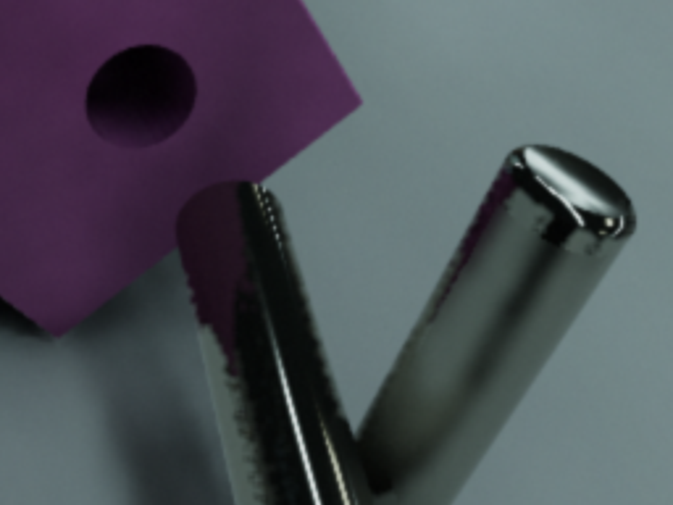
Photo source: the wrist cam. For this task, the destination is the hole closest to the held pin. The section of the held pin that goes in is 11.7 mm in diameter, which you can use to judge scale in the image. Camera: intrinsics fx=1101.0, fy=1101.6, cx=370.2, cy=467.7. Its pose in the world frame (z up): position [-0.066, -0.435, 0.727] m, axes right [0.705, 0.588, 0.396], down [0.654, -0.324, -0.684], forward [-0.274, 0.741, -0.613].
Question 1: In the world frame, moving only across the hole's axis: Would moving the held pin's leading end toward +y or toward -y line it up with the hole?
-y
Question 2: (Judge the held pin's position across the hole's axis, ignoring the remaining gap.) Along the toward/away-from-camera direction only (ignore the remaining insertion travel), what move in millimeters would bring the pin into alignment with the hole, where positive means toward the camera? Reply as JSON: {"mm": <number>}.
{"mm": 8}
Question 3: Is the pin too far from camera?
Yes
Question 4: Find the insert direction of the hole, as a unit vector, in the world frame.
[-0.94, 0.35, 0.00]
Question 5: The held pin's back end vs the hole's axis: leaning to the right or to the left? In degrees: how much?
left, 12 degrees
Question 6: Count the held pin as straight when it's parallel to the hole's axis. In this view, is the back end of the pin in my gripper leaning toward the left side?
Yes
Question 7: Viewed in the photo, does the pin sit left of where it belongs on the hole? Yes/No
No
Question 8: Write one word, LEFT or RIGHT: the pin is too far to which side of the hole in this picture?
RIGHT
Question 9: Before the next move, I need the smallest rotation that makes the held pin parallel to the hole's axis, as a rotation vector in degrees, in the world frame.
[-2, -5, 11]
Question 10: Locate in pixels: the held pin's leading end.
[228, 218]
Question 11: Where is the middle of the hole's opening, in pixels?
[142, 98]
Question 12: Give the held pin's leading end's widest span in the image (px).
110 px
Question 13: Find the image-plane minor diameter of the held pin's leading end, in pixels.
84 px
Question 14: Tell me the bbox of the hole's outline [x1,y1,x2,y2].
[85, 44, 196, 148]
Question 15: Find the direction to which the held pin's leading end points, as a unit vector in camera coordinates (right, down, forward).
[-0.25, -0.79, 0.56]
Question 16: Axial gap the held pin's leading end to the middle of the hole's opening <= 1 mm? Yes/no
no
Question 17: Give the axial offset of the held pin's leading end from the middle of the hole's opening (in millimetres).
14 mm
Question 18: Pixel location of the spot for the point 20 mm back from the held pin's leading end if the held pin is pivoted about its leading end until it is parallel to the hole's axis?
[307, 343]
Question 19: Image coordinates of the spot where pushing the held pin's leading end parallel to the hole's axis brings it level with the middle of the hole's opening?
[180, 143]
